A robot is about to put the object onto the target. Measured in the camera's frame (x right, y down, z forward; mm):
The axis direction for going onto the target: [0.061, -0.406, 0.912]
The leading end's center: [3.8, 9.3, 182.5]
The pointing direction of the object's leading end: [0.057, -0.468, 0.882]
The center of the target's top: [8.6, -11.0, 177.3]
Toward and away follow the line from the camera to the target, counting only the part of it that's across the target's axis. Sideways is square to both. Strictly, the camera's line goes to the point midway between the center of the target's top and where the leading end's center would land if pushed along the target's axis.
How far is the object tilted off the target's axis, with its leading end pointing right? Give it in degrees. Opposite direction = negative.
0
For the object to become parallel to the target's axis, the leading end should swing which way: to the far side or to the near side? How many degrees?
4° to the far side
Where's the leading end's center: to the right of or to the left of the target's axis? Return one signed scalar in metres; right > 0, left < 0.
-0.0035
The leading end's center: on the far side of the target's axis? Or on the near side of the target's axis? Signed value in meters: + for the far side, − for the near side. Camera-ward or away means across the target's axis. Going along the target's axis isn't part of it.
0.0208
